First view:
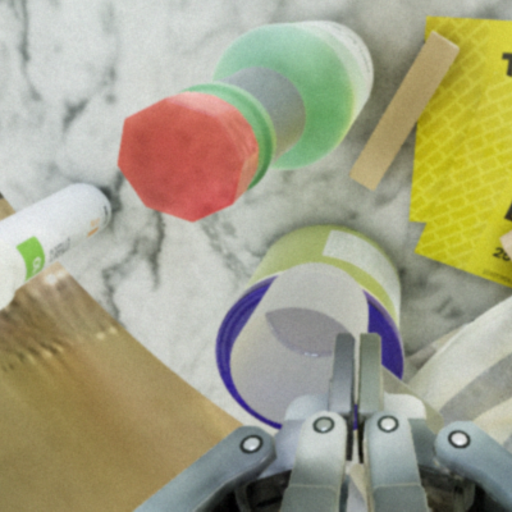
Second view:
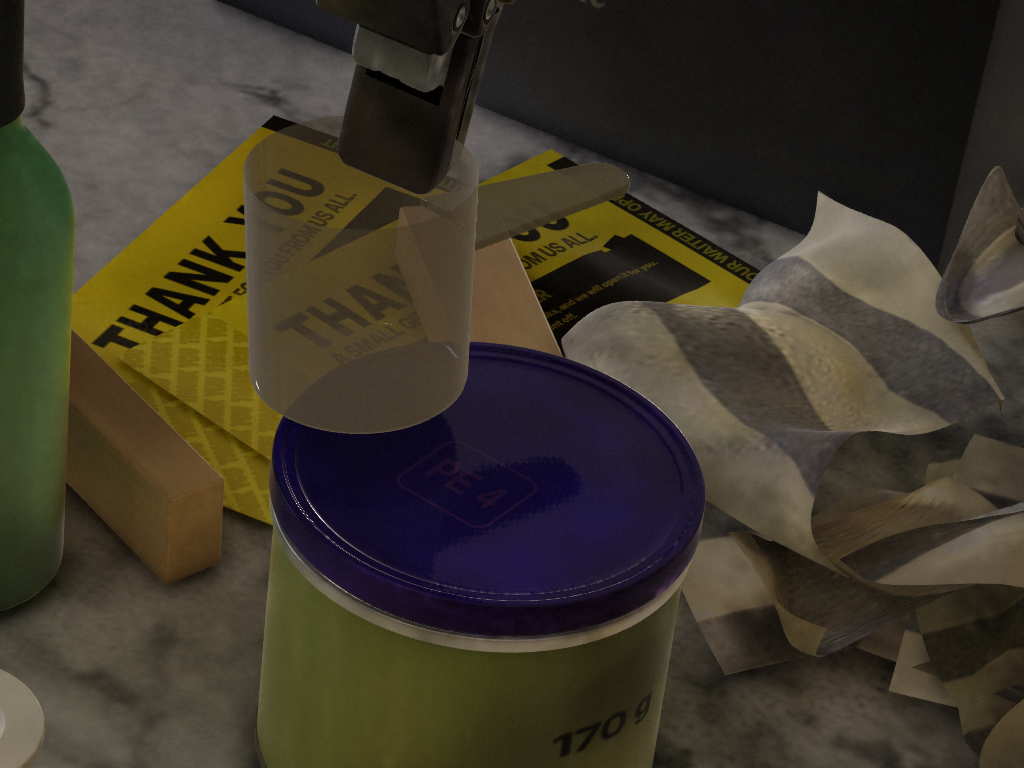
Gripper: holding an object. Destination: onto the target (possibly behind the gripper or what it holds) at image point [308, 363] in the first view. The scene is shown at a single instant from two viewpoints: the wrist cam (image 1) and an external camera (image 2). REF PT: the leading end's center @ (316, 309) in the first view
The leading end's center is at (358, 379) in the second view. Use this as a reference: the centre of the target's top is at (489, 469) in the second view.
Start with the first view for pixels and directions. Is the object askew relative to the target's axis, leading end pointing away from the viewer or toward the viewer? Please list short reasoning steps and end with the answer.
If it were straight, the object would be seen about 32° from end-on
It's seen about 26° from end-on
Its rear end leans 32 - 26 = 6° toward the viewer, so its leading end points away from the viewer
=> away
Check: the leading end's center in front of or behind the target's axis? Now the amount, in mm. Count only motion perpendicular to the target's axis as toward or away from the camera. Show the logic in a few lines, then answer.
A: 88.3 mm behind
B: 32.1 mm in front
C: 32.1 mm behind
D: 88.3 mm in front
The first view: leading end at (316, 309), target at (308, 363)
The second view: leading end at (358, 379), target at (489, 469)
Let g be the gap along the axis, d the offset away from the first view's camera, and s the offset to the right in the first view
s ≈ -3.3 mm
In the first view it looks -21.9 mm out along the axis: 0.6 g + 0.8 d + 0.01 s = -21.9
In the second view it looks 14.4 mm out along the axis: 0.8 g - 0.34 d + 0.49 s = 14.4
Solving: g = 6.4 mm, d = -32.1 mm
=> B
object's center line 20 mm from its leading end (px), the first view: (309, 331)
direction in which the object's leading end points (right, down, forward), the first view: [0.03, -0.29, 0.96]
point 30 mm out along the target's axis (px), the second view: (506, 345)
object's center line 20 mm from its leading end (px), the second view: (359, 293)
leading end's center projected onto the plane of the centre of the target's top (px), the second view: (355, 405)
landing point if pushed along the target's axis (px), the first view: (319, 302)
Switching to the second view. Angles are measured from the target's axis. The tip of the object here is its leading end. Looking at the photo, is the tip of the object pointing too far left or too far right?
It's pointing too far right.
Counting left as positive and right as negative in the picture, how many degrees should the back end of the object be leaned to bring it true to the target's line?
-5°
